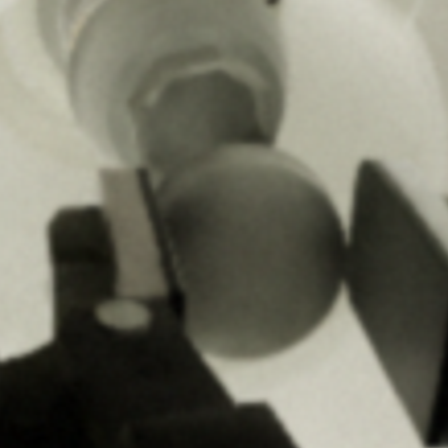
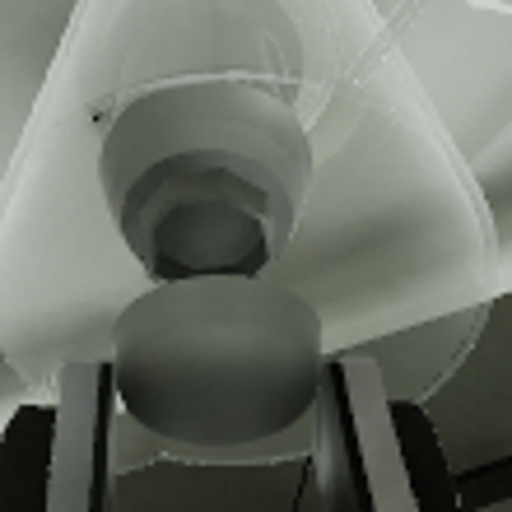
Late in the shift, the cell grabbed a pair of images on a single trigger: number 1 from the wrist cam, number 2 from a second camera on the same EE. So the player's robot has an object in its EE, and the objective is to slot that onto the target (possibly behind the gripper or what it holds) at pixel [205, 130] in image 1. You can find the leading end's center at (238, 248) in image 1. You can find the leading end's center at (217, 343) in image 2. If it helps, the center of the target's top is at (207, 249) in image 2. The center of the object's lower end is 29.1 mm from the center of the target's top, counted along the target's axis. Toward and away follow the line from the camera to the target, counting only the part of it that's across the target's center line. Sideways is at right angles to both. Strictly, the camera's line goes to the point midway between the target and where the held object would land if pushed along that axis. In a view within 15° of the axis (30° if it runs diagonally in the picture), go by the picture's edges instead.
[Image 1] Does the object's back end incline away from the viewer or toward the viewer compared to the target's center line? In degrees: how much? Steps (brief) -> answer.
If it were straight, the object would be seen about 31° from end-on
It's seen about 22° from end-on
Its back end leans 31 - 22 = 9° toward the viewer, so its leading end points away from the viewer
Answer: 9° toward

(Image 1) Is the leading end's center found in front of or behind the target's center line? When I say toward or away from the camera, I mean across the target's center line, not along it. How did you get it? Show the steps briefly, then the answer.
Image 1: leading end at (238, 248), target at (205, 130)
Image 2: leading end at (217, 343), target at (207, 249)
Let g be the gap along the axis, d the offset away from image 1's camera, and s the offset to the right in image 1
s ≈ -2.9 mm
In image 1 it looks 16.7 mm out along the axis: 0.43 g + 0.9 d + 0.01 s = 16.7
In image 2 it looks 13.5 mm out along the axis: 0.61 g - 0.74 d + 0.3 s = 13.5
Solving: g = 29.2 mm, d = 4.6 mm
Answer: Behind
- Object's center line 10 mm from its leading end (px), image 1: (253, 271)
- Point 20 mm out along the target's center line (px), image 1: (231, 184)
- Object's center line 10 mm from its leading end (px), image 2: (219, 400)
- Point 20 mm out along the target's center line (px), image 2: (210, 328)
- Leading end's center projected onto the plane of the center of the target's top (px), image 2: (212, 223)
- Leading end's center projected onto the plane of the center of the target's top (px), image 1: (200, 162)

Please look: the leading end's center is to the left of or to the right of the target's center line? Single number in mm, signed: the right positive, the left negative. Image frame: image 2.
1.0

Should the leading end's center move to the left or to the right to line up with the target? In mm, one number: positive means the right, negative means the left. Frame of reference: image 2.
-1.0
